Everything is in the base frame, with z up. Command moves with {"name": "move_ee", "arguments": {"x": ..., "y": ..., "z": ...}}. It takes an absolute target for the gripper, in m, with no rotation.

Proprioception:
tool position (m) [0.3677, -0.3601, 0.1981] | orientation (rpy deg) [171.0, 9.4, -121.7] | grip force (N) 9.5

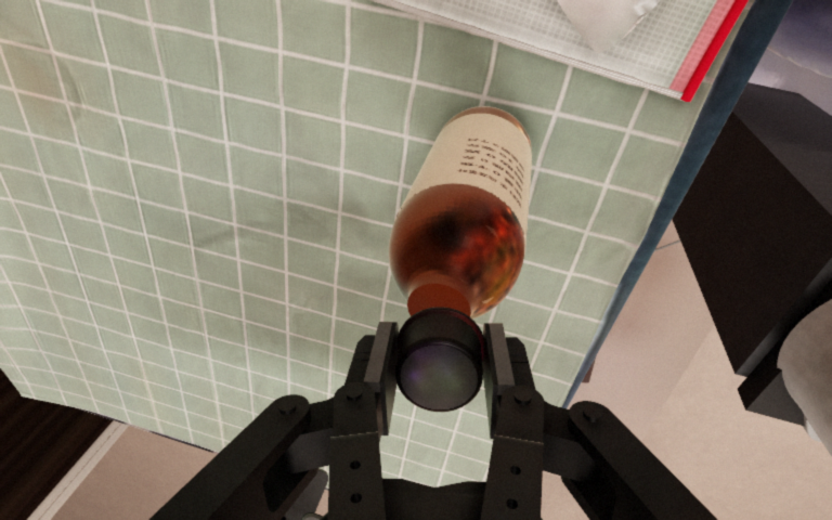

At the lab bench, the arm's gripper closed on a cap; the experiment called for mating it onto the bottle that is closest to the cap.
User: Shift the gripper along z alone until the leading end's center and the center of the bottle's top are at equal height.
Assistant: {"name": "move_ee", "arguments": {"x": 0.3677, "y": -0.3601, "z": 0.1814}}
